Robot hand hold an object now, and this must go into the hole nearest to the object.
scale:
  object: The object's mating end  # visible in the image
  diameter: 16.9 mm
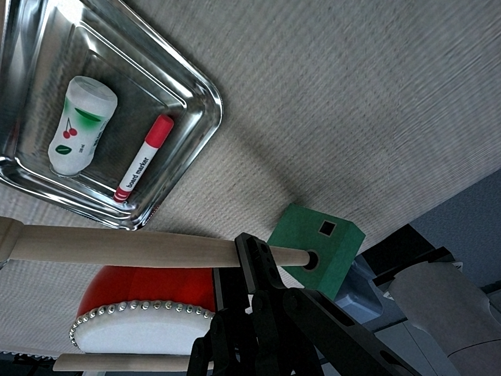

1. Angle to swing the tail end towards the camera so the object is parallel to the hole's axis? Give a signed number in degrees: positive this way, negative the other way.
-20
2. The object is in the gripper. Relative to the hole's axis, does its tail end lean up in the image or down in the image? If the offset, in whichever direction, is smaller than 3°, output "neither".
down
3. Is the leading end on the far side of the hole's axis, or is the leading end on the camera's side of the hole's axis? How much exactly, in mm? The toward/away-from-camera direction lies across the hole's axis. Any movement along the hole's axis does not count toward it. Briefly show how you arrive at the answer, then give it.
Leading end at [303, 257], hole at [309, 260]
Gap along the axis ≈ 7.3 mm
Pushed straight in, it lands at [307, 260]
Its miss has a component of 2.3 px away from the camera
Scale that way ≈ 0.73 px/mm
Offset = 2.3 / 0.73 = 3.2 mm
Final answer: far side, 3.2 mm
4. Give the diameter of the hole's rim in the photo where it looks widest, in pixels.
19 px
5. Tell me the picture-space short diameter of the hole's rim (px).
16 px
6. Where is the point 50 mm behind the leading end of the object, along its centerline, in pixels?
[282, 256]
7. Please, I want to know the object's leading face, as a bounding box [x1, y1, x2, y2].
[296, 250, 310, 265]
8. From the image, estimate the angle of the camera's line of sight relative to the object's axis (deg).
23°
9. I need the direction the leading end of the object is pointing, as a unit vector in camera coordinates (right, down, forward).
[0.61, 0.30, 0.73]
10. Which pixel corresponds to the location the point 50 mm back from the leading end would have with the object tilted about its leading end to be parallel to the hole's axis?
[275, 239]
